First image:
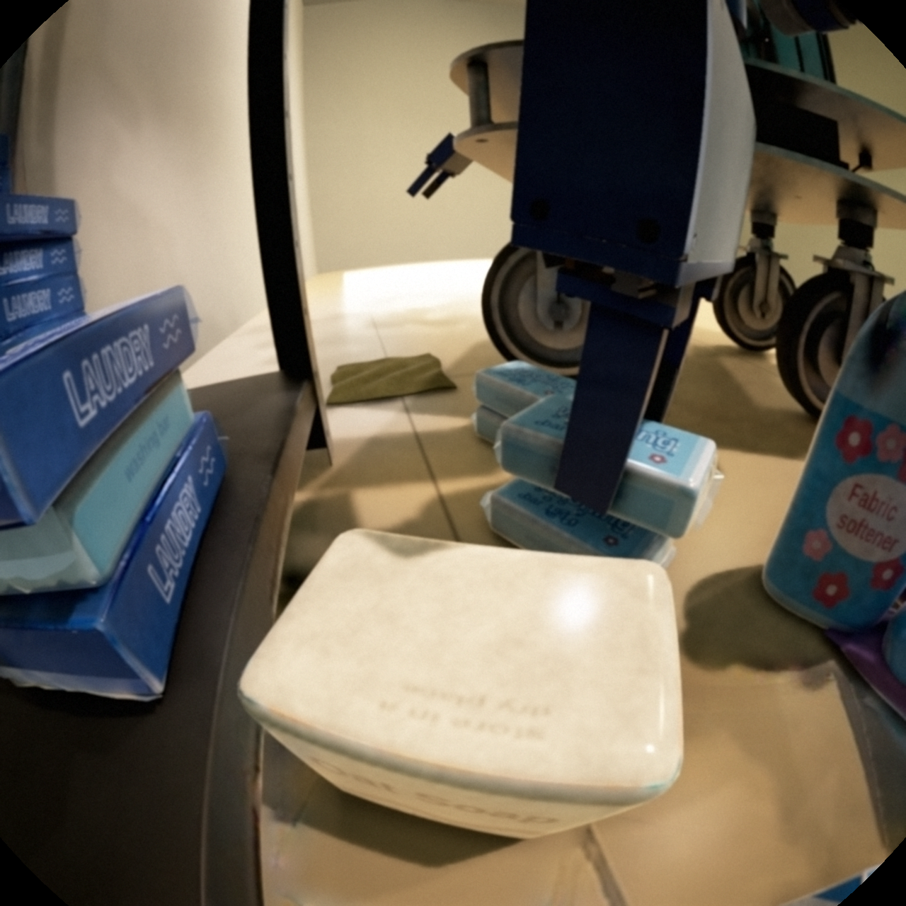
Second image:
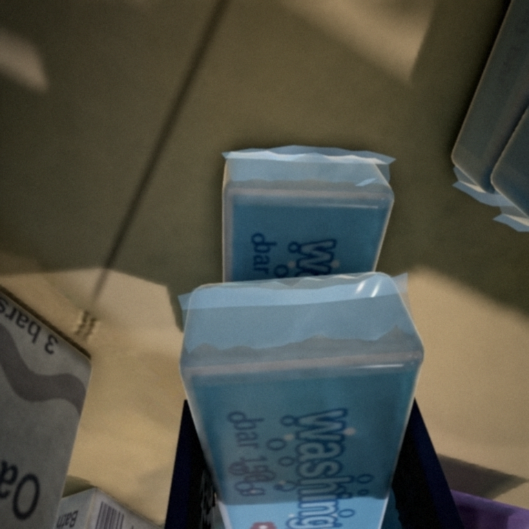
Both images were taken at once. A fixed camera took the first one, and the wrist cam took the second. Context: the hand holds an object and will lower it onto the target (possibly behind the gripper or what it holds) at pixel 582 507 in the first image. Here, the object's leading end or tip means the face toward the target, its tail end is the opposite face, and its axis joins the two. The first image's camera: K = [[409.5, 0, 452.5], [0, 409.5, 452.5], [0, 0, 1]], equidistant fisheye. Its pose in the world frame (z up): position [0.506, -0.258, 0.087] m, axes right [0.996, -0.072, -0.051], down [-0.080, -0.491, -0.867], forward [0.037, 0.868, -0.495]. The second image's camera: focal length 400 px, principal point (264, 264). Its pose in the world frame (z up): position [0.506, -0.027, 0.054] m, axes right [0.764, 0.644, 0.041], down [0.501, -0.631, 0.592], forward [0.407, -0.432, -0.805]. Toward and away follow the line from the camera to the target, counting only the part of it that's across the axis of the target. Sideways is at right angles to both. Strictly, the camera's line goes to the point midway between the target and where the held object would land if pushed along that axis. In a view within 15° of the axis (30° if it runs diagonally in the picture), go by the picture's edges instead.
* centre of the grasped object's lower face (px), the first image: (604, 481)
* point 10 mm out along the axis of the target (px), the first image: (584, 492)
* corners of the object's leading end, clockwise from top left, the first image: (499, 472), (548, 436), (702, 489), (678, 544)
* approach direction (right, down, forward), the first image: [0.05, 0.87, 0.50]
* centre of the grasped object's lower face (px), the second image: (294, 390)
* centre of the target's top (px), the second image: (295, 315)
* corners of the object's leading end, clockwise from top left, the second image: (194, 281), (386, 267), (358, 460), (235, 469)
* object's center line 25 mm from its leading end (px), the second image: (303, 468)
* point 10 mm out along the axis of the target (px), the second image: (298, 336)
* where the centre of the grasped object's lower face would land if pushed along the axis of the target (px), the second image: (288, 337)
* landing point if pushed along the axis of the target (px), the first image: (597, 517)
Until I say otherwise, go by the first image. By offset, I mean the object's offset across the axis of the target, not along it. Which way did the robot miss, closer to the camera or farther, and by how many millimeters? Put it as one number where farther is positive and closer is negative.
-6.7 mm
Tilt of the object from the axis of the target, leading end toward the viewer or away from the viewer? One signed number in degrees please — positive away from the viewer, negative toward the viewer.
0
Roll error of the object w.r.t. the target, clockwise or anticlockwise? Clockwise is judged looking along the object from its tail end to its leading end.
anticlockwise
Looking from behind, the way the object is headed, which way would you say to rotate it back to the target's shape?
Clockwise.
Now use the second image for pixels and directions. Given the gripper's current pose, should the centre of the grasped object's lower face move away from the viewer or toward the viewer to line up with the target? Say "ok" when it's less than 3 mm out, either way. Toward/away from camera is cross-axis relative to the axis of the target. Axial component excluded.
toward
